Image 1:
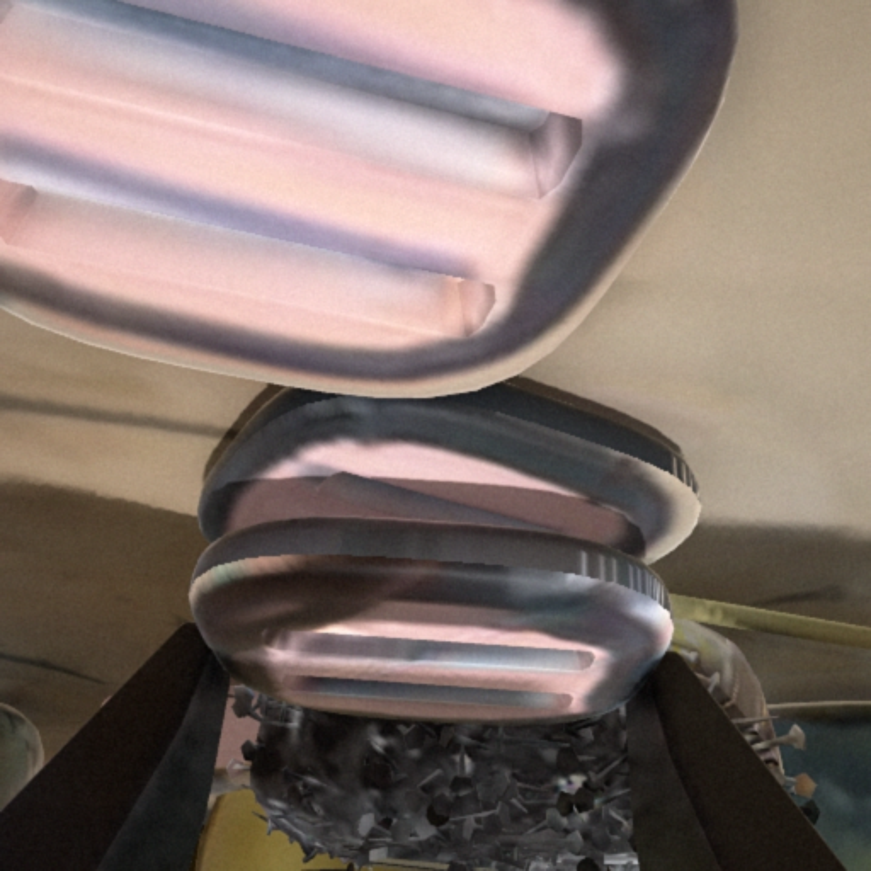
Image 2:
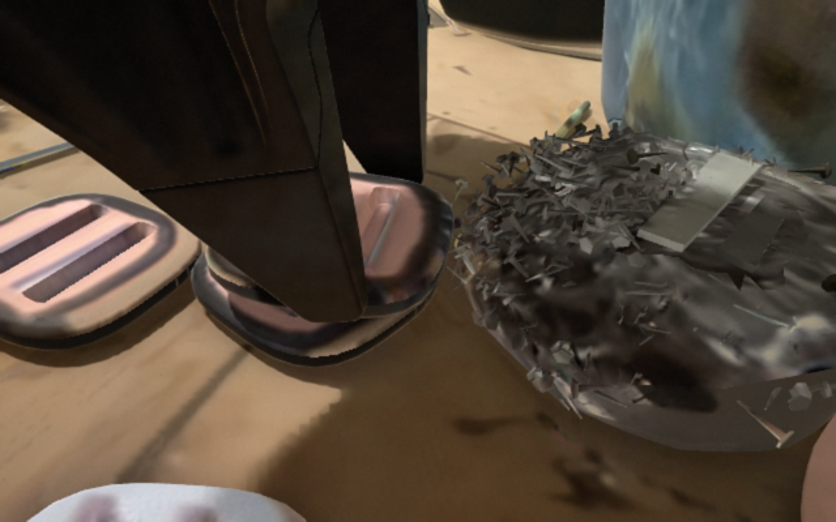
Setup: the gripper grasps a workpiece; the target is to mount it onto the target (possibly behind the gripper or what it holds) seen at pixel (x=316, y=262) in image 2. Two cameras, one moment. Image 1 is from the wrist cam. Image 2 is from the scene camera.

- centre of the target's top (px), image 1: (436, 545)
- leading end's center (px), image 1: (431, 606)
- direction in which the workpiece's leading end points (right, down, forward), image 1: [0.07, -0.86, 0.50]
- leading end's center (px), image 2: (336, 247)
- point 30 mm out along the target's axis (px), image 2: (312, 131)
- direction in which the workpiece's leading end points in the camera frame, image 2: [-0.04, 0.81, 0.59]
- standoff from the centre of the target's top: 4.9 mm
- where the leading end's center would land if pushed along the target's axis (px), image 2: (336, 266)
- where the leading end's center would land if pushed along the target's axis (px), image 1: (434, 561)
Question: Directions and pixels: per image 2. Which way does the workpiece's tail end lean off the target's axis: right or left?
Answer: left
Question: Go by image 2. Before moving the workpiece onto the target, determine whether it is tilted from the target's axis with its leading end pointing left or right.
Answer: right
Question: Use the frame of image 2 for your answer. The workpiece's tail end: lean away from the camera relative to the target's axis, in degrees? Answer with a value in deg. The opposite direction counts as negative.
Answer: 0
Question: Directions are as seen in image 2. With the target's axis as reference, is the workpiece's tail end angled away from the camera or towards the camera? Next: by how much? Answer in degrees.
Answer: 0°
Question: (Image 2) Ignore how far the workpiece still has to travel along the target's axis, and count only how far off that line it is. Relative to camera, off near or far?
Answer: Near
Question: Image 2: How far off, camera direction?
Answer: 1.5 mm too close to the camera.
